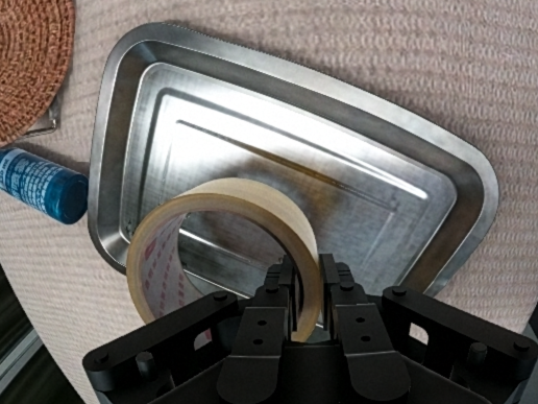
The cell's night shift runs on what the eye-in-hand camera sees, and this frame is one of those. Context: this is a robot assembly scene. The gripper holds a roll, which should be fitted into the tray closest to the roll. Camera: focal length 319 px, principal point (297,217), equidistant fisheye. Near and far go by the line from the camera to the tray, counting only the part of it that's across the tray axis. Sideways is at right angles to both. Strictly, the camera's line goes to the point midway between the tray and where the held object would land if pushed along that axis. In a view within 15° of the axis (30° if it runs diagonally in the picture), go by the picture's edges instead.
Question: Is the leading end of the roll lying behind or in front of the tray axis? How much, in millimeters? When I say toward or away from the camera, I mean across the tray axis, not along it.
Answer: 18 mm behind

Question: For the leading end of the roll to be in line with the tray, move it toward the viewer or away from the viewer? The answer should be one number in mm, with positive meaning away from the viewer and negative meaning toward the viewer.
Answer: -18

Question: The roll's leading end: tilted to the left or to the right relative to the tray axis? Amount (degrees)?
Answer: 0°

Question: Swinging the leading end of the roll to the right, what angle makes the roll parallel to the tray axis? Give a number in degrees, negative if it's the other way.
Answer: 0

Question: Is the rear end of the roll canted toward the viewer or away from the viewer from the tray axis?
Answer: toward

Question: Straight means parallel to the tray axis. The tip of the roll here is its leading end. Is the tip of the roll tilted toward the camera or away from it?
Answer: away
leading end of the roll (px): (238,253)
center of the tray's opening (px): (256,222)
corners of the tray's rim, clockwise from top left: (124,33), (495,181), (365,363), (97,251)
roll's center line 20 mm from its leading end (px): (231,266)
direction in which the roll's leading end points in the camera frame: [0.01, -0.24, 0.97]
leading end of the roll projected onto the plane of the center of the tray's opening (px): (243,243)
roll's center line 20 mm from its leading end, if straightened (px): (227,272)
